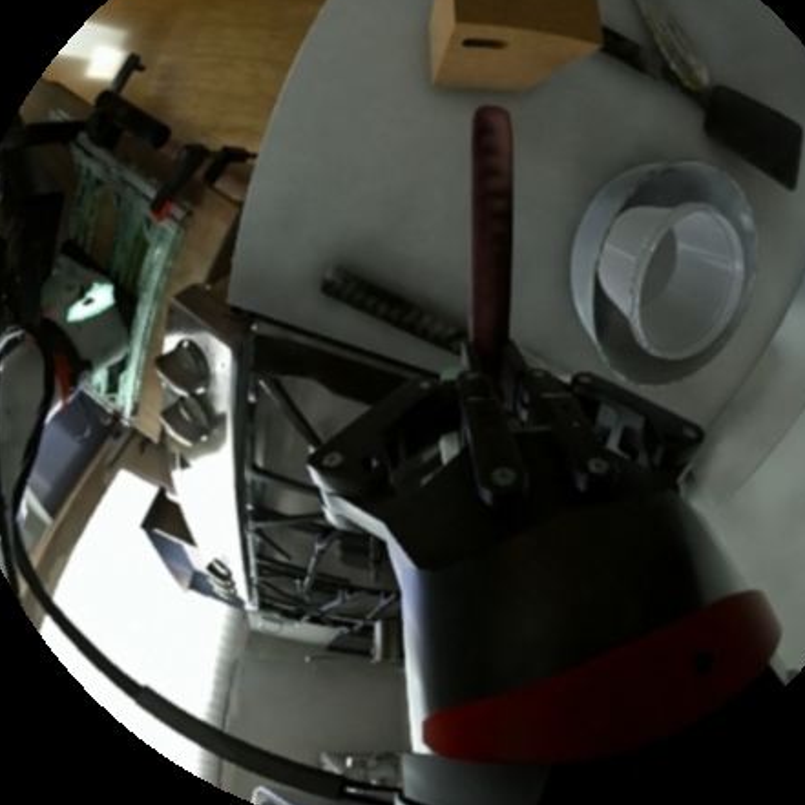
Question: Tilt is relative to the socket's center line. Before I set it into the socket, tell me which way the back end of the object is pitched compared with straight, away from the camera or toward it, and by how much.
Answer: Toward the camera by 5°
